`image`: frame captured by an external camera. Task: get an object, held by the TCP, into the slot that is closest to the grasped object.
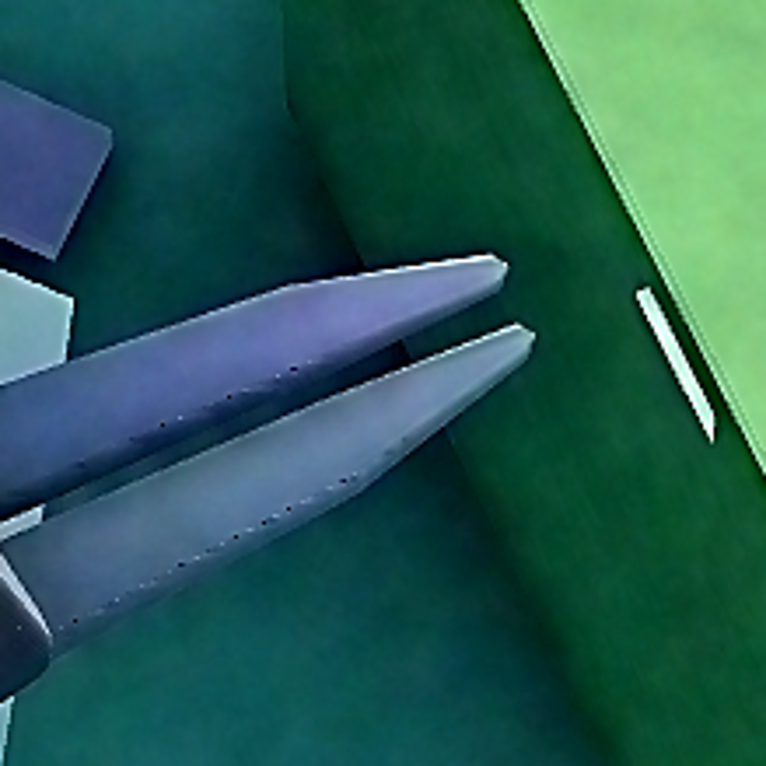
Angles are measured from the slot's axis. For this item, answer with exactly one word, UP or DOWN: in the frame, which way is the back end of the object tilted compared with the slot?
DOWN
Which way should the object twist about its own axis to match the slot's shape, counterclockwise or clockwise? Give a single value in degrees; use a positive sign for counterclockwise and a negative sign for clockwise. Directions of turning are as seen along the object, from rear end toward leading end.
1
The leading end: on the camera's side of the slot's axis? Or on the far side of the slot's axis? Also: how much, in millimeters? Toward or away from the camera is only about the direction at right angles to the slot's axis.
Far side, 0.4 mm
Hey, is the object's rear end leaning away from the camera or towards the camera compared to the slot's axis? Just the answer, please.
Away
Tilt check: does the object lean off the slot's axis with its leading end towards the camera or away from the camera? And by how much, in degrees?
Towards, 3°
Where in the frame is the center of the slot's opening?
(674, 353)
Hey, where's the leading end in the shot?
(524, 298)
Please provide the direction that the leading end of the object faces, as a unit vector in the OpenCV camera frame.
[0.90, -0.39, 0.20]
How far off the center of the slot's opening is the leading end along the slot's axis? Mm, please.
8.0 mm
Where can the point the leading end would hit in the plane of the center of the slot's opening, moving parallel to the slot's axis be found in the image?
(632, 254)
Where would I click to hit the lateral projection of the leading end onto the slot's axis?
(566, 398)
